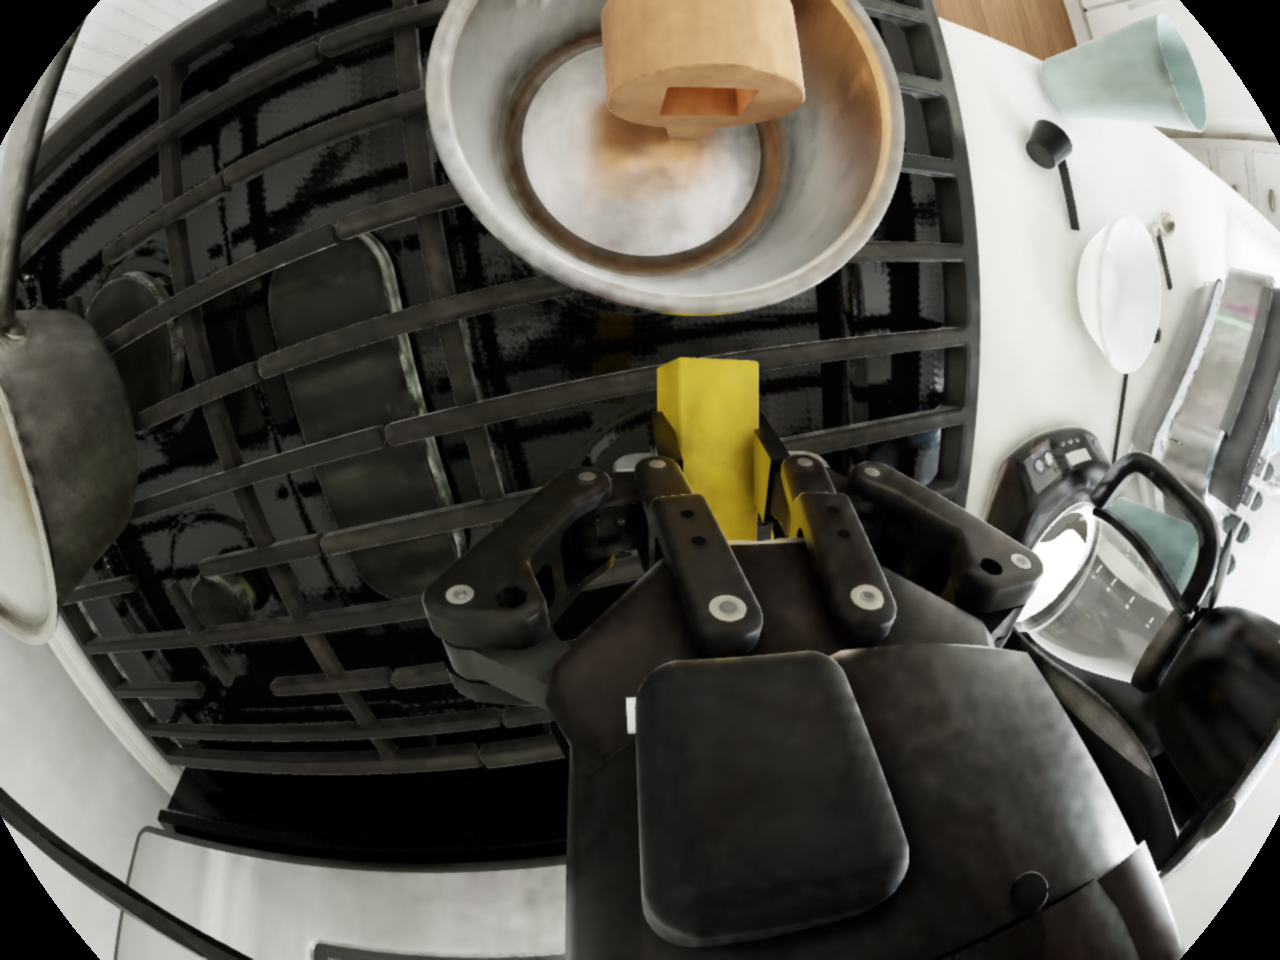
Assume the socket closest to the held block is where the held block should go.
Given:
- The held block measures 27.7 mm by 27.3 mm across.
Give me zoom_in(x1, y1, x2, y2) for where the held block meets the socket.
zoom_in(370, 0, 1030, 660)
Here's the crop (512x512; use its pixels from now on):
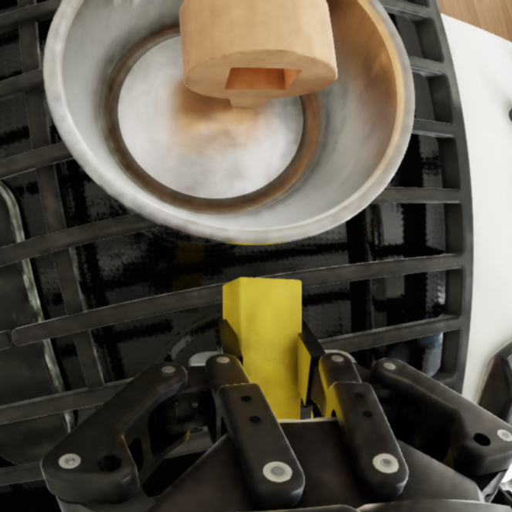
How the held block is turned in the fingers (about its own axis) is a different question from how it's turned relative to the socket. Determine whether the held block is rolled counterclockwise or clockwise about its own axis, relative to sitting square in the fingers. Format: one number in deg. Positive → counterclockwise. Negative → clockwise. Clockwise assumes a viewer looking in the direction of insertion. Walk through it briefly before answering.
Across its leading end, its midline runs from (229, 281) to (288, 283)
Square in the fingers, that would run from (228, 281) to (290, 282)
So it's rolled about 10° clockwise
So: -10
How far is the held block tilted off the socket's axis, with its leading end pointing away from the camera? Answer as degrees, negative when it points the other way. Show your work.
If it were straight, the held block would be seen about 100° from end-on
It's seen about 83° from end-on
Its back end leans 100 - 83 = 17° toward the camera, so its leading end points away from the camera
So: 17
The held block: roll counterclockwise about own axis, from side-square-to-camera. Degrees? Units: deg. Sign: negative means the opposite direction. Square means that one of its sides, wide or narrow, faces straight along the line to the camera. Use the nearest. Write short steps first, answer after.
Across its leading end, its midline runs from (229, 281) to (288, 283)
Square to the camera, that would run from (228, 282) to (291, 282)
So it's rolled about 20° clockwise
So: -20
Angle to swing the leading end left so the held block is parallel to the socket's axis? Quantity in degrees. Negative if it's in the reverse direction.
1
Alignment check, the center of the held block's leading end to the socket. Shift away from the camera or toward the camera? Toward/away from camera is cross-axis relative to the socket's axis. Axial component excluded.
away
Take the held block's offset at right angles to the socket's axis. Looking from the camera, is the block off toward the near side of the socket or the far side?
Near side
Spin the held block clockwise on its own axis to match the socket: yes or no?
no
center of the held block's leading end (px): (260, 282)
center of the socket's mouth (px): (260, 79)
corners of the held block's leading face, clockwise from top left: (222, 284), (239, 276), (302, 279), (277, 286)
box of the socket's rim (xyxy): [224, 67, 302, 90]
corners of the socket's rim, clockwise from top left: (230, 67), (302, 69), (285, 90), (224, 89)
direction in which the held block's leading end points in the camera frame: [-0.01, -0.99, -0.11]
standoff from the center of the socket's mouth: 93.7 mm
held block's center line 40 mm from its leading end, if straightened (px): (262, 367)
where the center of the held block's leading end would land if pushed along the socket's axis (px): (247, 71)
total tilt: 17 degrees
